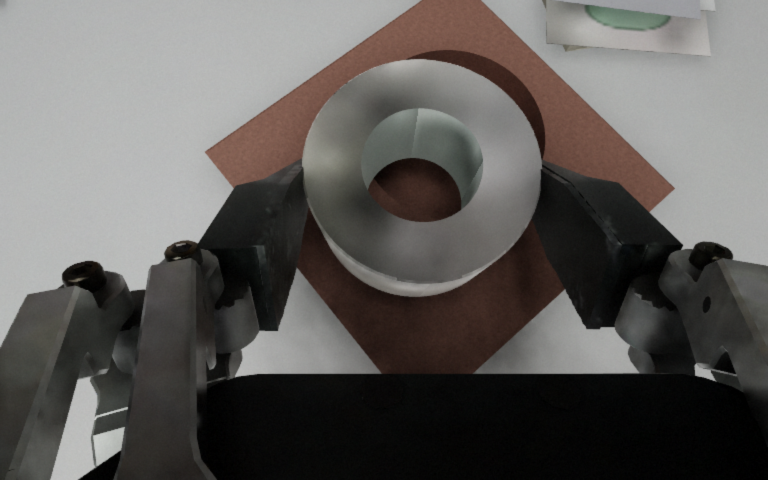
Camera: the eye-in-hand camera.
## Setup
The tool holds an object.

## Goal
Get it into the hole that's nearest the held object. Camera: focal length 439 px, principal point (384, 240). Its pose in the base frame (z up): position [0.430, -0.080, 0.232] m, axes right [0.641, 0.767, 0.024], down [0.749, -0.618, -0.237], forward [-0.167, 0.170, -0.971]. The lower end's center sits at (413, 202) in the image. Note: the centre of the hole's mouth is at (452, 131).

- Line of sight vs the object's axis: 18.6 degrees
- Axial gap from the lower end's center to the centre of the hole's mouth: 1 mm
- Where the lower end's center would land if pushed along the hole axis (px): (413, 203)
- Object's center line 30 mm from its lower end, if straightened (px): (423, 166)

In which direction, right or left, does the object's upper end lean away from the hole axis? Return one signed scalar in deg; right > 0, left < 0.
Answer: -1.0

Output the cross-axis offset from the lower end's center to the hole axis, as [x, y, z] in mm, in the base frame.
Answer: [-11.5, 27.9, 0.0]

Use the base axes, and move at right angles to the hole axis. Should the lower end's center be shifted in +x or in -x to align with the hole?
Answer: -x

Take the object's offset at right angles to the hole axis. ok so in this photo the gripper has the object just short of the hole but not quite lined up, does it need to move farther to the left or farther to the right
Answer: farther to the right

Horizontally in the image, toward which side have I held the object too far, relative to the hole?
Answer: The left.
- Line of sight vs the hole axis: 29.3 degrees
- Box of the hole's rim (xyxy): [358, 50, 545, 220]
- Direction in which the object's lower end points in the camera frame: [0.00, 0.23, 0.97]
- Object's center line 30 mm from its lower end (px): (421, 167)

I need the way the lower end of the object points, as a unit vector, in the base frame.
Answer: [0.01, 0.02, -1.00]

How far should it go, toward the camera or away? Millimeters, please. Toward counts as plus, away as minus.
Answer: -30 mm

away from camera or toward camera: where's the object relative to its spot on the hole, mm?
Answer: toward camera, 30 mm
